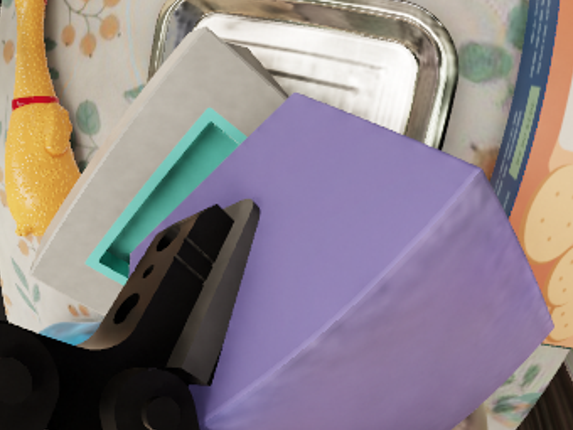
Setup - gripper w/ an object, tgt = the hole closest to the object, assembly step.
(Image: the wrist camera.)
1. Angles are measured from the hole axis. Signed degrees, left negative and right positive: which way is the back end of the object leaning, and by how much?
-5°
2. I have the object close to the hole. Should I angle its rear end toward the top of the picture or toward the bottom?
Top
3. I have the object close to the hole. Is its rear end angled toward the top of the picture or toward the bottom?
Bottom
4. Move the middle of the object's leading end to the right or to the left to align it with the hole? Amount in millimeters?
left, 13 mm
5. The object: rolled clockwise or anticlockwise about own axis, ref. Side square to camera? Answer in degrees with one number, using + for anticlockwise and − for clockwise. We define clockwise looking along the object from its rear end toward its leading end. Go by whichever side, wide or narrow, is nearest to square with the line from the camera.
15
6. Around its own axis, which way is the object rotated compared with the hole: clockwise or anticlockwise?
clockwise
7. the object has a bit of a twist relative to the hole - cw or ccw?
cw
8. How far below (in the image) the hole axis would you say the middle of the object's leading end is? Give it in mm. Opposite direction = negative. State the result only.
-14
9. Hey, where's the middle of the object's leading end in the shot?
(286, 239)
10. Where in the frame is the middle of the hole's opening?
(221, 240)
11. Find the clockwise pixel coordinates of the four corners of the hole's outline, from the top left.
(204, 116), (331, 214), (237, 330), (97, 261)
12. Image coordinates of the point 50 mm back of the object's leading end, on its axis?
(360, 345)
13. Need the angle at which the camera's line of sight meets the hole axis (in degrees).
30°
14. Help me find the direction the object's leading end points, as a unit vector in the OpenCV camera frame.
[-0.30, -0.25, 0.92]
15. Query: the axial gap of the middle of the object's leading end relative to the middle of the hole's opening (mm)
33 mm
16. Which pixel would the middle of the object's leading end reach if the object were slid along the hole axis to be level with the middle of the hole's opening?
(252, 204)
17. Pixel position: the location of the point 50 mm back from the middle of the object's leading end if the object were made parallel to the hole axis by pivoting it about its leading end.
(379, 331)
